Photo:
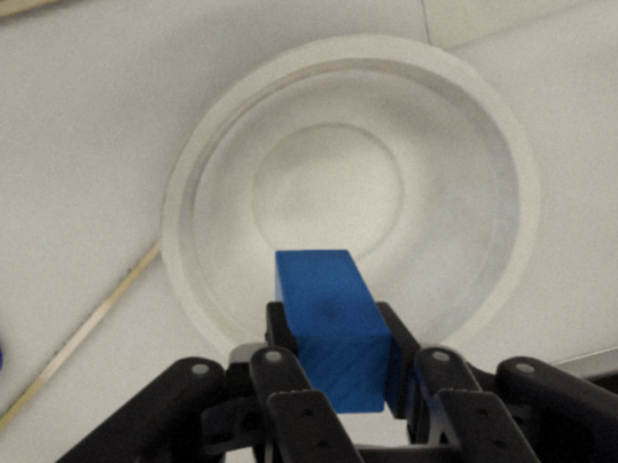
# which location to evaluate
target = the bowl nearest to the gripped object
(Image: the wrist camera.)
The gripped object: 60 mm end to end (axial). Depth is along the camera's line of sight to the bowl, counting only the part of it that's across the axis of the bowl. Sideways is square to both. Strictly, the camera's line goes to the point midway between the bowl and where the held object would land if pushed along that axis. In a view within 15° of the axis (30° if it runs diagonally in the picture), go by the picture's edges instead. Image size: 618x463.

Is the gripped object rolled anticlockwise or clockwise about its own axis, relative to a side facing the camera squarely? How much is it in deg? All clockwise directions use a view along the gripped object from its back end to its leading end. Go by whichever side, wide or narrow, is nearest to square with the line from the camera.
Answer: clockwise, 17 deg
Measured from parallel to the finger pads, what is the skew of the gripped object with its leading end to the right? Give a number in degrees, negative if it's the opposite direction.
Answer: -1
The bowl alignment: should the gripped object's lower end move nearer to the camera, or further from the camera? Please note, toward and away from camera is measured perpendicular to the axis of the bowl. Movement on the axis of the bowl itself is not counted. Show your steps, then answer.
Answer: Leading end at x=310, y=281, bowl at x=348, y=238
Gap along the axis ≈ 7.0 mm
Pushed straight in, it lands at x=308, y=274
Its miss has a component of 18.2 px further from the camera
Scale that way ≈ 2.13 px/mm
Offset = 18.2 / 2.13 = 8.5 mm
Final answer: nearer
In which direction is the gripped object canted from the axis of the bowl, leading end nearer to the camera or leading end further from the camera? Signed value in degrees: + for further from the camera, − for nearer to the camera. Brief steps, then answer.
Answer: If it were straight, the gripped object would be seen about 29° from end-on
It's seen about 29° from end-on
Its back end leans 29 - 29 = 0°
Final answer: 0
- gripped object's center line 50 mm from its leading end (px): x=332, y=354
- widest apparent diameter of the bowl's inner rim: 346 px
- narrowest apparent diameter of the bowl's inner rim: 309 px
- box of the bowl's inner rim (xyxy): [180, 58, 518, 374]
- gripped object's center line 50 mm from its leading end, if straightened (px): x=332, y=355
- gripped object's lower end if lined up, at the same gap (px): x=352, y=245
